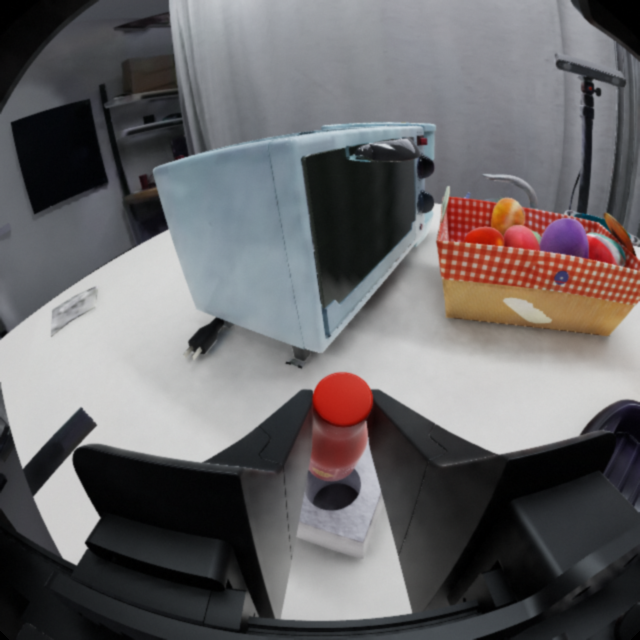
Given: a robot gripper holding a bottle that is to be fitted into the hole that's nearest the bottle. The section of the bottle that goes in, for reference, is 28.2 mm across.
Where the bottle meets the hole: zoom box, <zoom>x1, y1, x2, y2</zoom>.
<zoom>210, 250, 500, 540</zoom>
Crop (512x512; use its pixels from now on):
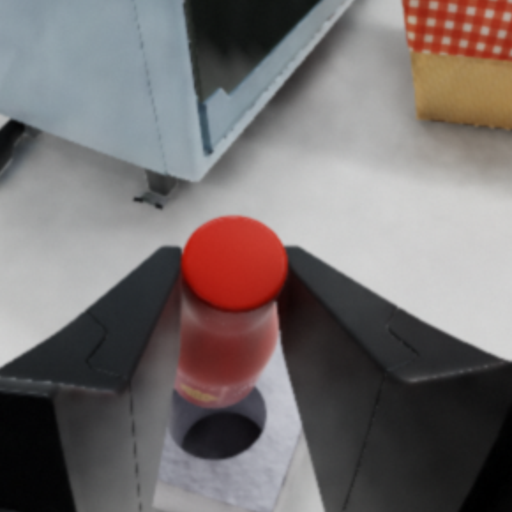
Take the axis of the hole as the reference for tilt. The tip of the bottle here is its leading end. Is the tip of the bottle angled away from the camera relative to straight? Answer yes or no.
yes
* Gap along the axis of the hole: 4.6 mm
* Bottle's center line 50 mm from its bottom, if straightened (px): (194, 267)
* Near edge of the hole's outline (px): (225, 459)
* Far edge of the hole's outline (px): (207, 372)
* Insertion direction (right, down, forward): [0.12, 0.81, 0.58]
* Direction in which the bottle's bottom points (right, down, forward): [-0.01, 0.62, 0.78]
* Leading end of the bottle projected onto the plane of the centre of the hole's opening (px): (214, 373)
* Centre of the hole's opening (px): (216, 414)
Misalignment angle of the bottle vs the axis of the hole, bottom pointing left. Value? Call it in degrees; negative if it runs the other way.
5
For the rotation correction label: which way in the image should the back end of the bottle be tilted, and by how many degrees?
Left, 5°
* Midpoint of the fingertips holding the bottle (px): (223, 270)
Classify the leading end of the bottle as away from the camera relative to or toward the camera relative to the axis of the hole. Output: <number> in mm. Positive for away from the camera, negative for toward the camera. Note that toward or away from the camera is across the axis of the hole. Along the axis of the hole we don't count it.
14.5
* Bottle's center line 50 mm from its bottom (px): (224, 318)
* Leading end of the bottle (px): (213, 366)
